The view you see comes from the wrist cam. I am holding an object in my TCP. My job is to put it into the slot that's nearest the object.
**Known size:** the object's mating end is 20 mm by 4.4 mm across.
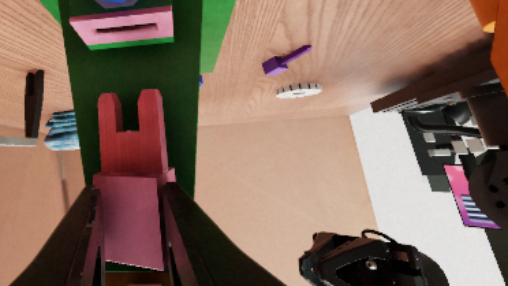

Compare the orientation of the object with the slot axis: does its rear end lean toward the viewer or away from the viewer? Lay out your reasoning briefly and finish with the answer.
If it were straight, the object would be seen about 77° from end-on
It's seen about 87° from end-on
Its rear end leans 87 - 77 = 10° away from the viewer, so its leading end points toward the viewer
=> Away
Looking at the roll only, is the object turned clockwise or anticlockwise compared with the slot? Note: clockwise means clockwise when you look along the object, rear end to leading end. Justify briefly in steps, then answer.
Across its leading end, its midline runs from [101, 93] to [157, 88]
Matched to the slot, that would run from [97, 93] to [160, 88]
So it's rolled about 20° anticlockwise
=> Anticlockwise
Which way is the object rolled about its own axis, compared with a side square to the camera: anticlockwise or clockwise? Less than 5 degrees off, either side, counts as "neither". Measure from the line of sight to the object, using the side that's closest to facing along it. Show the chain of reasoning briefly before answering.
Across its leading end, its midline runs from [101, 93] to [157, 88]
Square to the camera, that would run from [96, 93] to [159, 89]
So it's rolled about 27° anticlockwise
=> Anticlockwise
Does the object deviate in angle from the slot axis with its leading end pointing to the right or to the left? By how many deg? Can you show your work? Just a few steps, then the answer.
Leading end at [128, 91]
30 mm back along its center line: [135, 196]
If it were straight, that would be at [133, 199]
The difference has a component of 2.4 px to the right
At about 3.57 px/mm, that's 2.4 / 3.57 = 0.7 mm
Its rear end leans asin(0.7 / 30) = 1° that way, so its leading end points to the left
=> Left, 1 degree
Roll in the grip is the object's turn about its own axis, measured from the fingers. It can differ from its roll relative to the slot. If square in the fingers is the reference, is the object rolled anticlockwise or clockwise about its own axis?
Anticlockwise
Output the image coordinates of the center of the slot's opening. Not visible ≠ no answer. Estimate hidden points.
[124, 30]
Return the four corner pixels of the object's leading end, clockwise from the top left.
[98, 93], [155, 88], [160, 88], [104, 93]
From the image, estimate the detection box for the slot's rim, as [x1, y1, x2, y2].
[92, 23, 156, 36]
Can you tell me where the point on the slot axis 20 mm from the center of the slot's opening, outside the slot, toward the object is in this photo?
[127, 89]
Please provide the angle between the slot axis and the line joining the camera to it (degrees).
67 degrees
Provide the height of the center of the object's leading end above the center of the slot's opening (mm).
21.1 mm
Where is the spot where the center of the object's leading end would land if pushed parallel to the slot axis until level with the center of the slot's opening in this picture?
[125, 27]
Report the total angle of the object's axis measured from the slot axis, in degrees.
10 degrees
